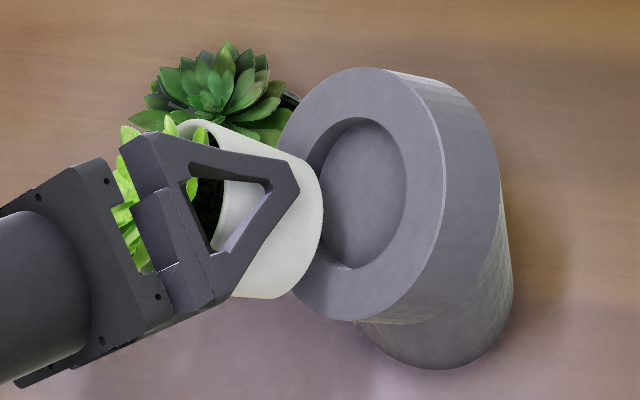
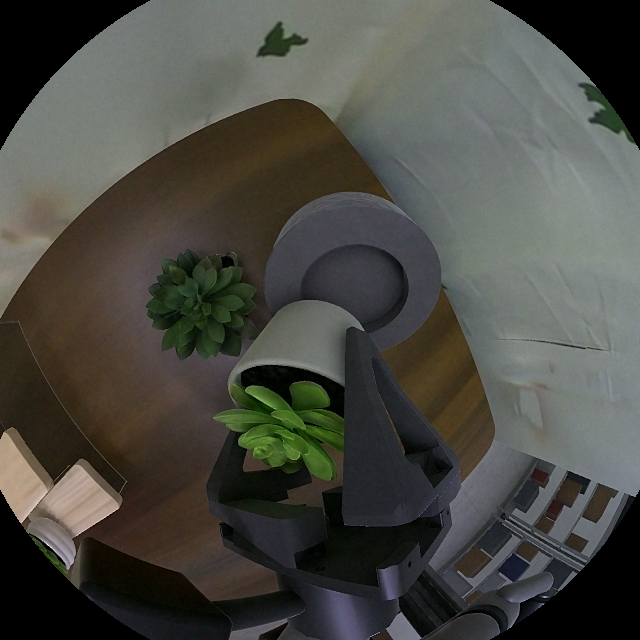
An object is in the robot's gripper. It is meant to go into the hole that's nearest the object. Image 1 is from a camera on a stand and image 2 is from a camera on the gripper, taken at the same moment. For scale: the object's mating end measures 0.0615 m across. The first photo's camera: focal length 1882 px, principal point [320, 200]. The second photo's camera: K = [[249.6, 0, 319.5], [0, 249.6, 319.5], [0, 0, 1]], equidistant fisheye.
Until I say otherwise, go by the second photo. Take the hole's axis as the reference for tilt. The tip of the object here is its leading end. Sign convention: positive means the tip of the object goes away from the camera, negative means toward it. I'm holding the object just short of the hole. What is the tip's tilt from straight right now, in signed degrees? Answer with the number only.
3
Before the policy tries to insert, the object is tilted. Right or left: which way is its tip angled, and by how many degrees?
Right, 10 degrees
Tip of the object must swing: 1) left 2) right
1
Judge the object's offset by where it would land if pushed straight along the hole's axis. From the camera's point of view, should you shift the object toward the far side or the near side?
The near side
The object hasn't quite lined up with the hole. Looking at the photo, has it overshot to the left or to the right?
It has overshot to the left.
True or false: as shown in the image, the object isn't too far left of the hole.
False
